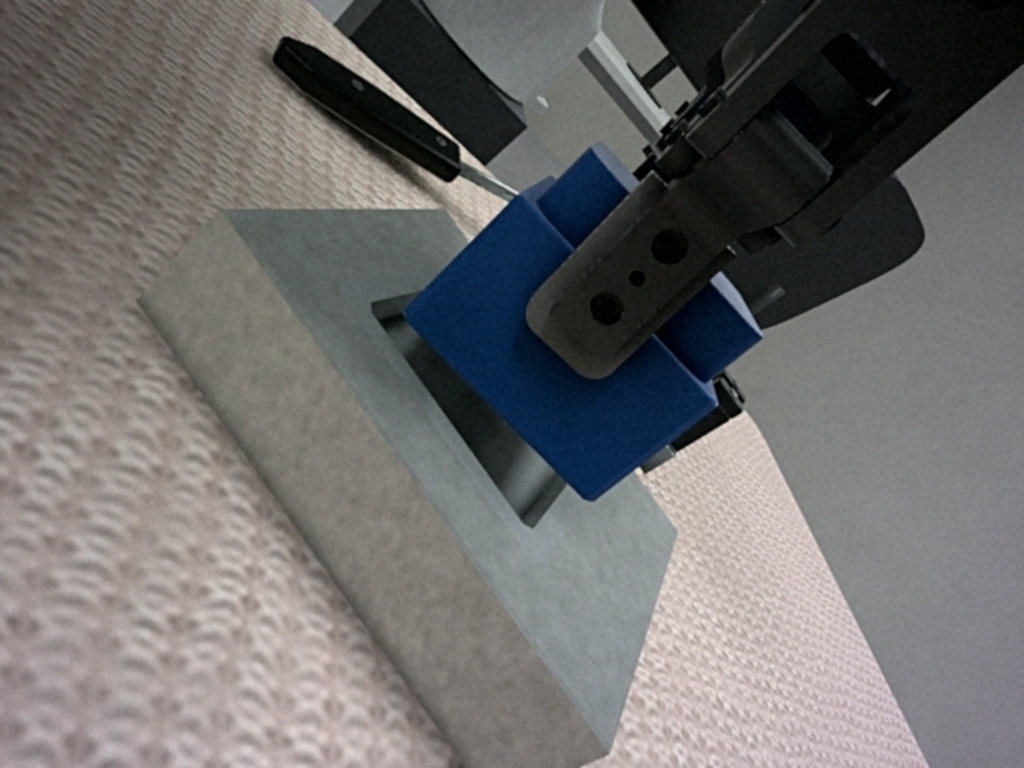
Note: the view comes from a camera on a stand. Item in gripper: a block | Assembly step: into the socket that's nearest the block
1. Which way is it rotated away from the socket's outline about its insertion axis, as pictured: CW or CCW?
CCW
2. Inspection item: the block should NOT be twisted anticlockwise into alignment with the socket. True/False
True
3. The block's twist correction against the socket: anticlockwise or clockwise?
The twist correction is clockwise.
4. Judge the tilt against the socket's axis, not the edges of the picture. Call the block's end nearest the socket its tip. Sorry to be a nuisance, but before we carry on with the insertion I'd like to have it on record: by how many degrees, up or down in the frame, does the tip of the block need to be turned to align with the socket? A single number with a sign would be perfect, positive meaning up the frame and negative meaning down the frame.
+5°
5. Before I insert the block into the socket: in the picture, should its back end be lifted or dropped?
Dropped
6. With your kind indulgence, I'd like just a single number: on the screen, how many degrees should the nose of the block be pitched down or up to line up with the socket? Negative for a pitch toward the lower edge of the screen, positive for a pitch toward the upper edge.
+5°
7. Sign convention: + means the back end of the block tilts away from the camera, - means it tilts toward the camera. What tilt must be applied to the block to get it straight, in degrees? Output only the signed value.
-3
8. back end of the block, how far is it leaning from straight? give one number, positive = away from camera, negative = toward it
+3°
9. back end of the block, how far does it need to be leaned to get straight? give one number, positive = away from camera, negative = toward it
-3°
